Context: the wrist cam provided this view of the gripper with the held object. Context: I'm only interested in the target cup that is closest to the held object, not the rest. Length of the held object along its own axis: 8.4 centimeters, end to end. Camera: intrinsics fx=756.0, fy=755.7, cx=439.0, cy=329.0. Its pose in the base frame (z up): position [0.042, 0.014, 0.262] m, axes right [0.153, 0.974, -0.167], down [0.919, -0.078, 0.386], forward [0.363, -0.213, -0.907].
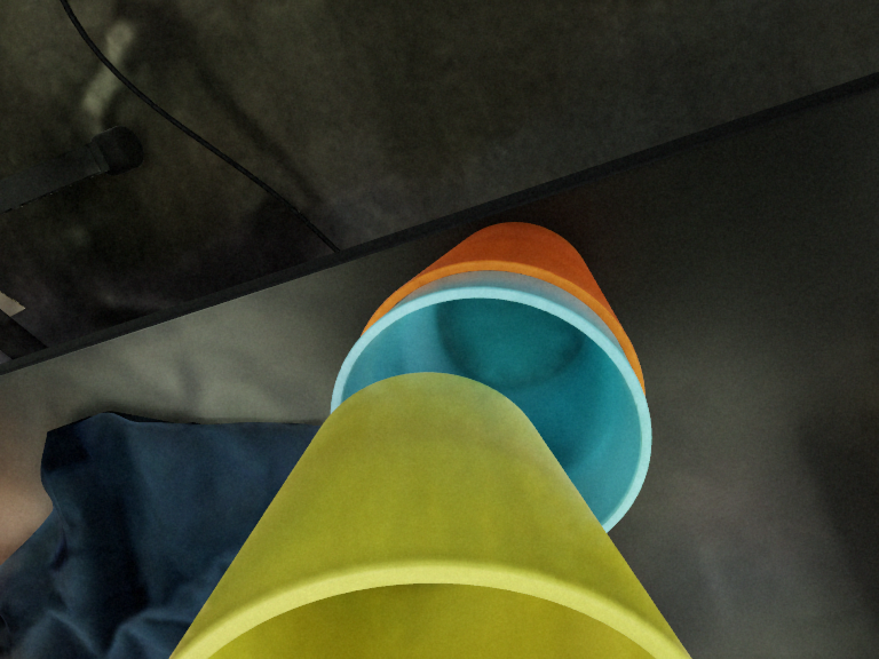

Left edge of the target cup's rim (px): (339, 399)
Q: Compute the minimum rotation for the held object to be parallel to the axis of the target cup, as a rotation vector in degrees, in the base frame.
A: [11, 2, 0]
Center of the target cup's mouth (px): (485, 440)
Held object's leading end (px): (427, 481)
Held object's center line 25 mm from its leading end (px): (428, 546)
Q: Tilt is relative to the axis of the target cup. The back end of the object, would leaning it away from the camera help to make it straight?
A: Yes
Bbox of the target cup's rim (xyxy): [338, 299, 639, 560]
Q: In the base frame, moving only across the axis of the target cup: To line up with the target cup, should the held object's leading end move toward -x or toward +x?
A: -x
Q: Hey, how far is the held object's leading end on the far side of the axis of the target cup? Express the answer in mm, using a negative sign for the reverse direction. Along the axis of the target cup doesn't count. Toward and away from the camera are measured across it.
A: 5.7
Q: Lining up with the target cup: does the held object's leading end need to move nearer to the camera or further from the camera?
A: Nearer
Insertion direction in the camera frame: [0.17, -0.39, 0.91]
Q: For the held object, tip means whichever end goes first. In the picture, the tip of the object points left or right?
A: left
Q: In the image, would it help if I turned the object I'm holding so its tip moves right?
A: Yes
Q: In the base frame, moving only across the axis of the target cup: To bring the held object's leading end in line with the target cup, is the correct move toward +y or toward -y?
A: +y
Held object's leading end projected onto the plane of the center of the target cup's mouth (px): (438, 447)
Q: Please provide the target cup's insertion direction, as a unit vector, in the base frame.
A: [0.00, 0.00, -1.00]
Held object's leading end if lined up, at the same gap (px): (477, 473)
